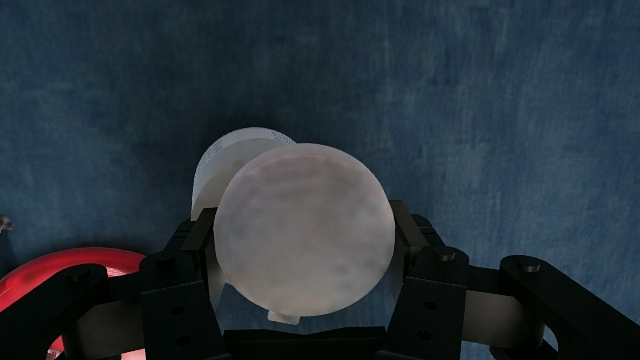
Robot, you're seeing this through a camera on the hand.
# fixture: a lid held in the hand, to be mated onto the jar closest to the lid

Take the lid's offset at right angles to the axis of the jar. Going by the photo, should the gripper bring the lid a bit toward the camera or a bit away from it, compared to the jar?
A bit away from the camera, 1.6 mm.
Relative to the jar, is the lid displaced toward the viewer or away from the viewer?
Toward the viewer
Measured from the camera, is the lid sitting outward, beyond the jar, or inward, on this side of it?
Inward
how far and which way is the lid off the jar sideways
11.4 mm right
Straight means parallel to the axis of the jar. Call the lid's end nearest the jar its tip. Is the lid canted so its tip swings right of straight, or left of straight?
Right
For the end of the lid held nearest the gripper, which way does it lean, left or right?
left
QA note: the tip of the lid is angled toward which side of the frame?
Right
